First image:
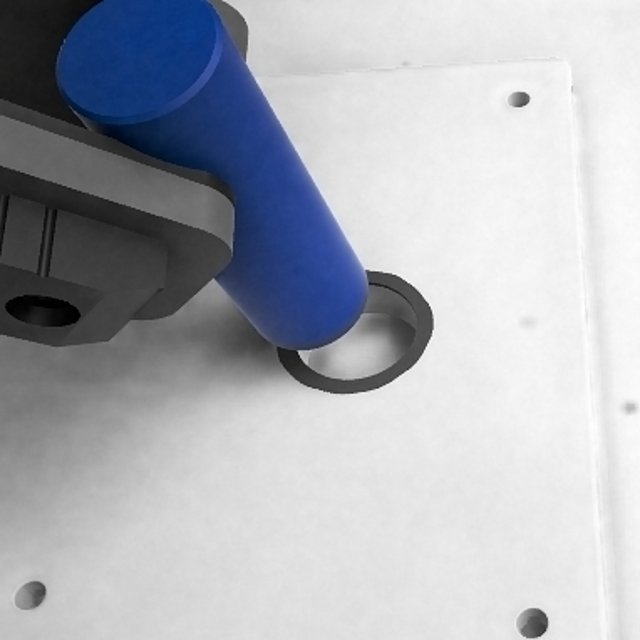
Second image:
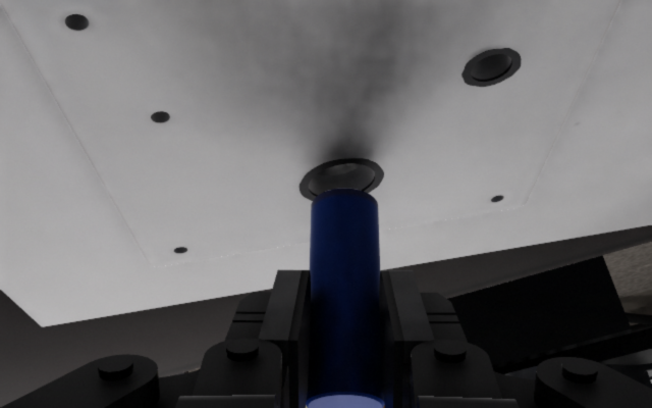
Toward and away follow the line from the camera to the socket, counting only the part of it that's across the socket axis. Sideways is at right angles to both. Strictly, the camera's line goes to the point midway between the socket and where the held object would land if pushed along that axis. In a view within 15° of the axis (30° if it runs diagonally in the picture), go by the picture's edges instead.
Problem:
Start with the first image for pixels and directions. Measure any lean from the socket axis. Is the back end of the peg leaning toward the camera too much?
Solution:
Yes
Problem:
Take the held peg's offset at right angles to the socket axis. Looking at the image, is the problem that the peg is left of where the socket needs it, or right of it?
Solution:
It's left of it.
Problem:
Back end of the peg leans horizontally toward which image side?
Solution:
Left
